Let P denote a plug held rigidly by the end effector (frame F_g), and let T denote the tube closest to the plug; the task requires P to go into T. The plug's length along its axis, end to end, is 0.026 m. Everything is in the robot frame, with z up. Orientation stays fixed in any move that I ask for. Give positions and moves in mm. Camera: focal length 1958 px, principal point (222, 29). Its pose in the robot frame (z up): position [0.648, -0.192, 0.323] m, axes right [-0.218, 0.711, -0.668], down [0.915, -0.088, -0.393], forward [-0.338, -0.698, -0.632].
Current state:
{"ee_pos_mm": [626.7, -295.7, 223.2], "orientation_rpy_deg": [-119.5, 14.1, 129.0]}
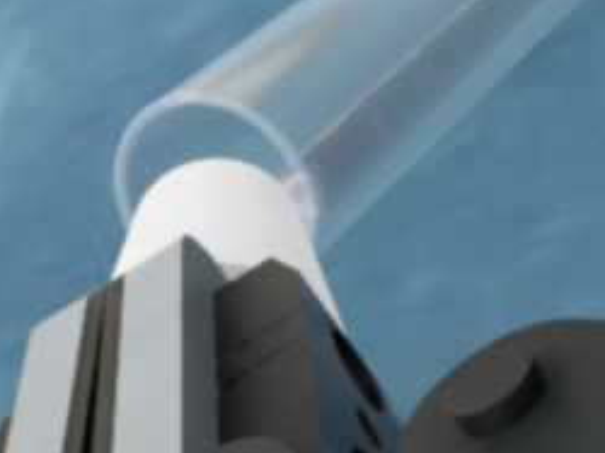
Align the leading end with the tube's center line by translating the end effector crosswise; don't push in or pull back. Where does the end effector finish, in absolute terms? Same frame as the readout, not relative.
[626.3, -299.0, 224.6]
